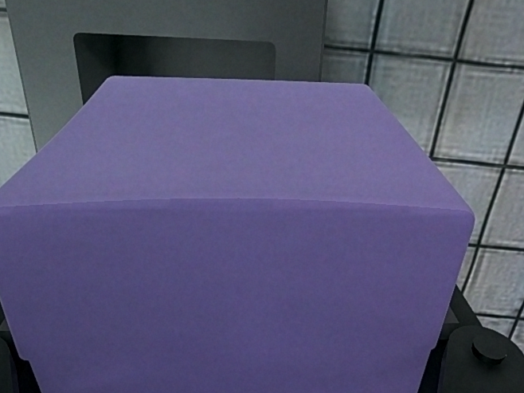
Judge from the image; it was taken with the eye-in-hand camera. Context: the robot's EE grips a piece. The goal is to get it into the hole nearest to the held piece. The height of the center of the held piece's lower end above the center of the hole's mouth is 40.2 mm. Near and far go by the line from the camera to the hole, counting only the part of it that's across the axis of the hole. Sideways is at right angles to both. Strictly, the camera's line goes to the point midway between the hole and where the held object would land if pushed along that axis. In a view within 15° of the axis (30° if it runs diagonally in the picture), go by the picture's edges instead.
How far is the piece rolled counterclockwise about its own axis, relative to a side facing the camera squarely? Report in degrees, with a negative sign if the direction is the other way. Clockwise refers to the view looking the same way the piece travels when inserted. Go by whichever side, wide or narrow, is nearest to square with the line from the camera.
1

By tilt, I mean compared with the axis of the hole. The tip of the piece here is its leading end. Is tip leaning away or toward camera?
toward

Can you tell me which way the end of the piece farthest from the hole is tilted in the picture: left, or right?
Right

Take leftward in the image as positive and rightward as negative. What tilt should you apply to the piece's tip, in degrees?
-8°

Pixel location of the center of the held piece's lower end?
(241, 190)

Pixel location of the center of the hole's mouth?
(179, 134)

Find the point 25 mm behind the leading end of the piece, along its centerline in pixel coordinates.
(240, 238)

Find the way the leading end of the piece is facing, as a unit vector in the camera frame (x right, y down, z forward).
[-0.08, -0.53, 0.85]

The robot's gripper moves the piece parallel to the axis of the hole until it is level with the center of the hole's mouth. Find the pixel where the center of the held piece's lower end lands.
(252, 149)
